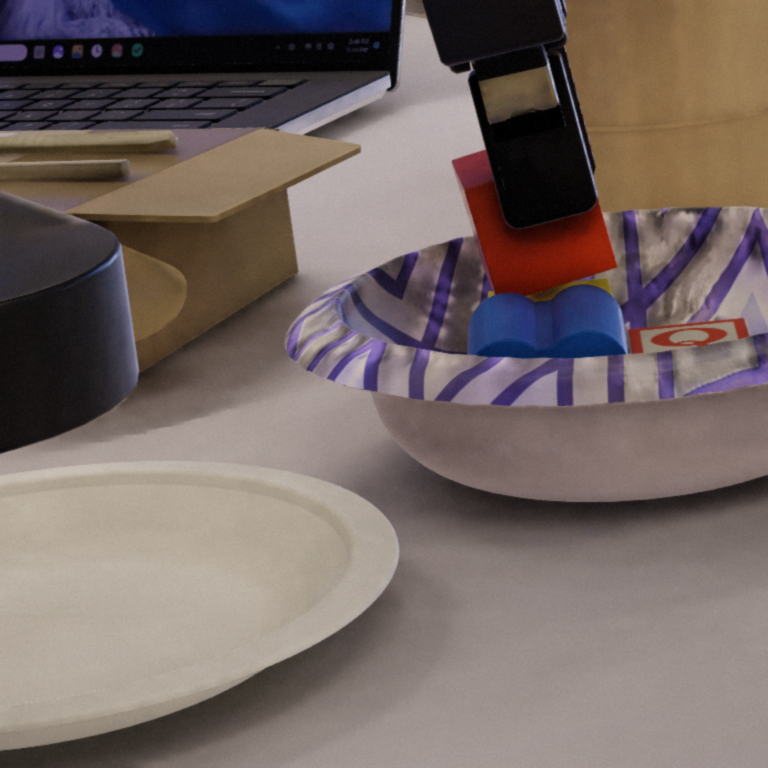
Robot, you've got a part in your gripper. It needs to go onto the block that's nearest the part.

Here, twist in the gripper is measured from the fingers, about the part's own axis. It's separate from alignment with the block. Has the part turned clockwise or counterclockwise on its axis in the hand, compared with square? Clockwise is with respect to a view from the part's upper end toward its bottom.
Counterclockwise

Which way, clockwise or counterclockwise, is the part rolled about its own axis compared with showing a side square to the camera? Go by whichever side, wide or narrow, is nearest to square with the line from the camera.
Counterclockwise

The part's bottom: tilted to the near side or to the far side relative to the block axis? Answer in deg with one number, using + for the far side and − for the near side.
3

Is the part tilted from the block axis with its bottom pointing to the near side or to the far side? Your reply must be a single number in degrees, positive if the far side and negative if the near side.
3

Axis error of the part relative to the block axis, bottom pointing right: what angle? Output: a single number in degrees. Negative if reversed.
10

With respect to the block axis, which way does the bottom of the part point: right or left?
Right

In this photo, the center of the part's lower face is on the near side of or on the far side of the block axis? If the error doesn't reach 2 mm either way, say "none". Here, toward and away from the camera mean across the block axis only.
Far side

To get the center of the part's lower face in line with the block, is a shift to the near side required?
Yes

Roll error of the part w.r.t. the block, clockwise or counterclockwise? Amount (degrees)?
Counterclockwise, 4°
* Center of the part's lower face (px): (550, 269)
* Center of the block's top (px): (550, 299)
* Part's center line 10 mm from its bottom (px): (538, 230)
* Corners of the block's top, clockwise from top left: (486, 290), (608, 276), (617, 308), (491, 322)
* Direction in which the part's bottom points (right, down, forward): [0.29, 0.90, 0.32]
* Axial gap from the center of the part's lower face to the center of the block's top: 6.2 mm
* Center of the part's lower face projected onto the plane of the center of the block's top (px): (552, 294)
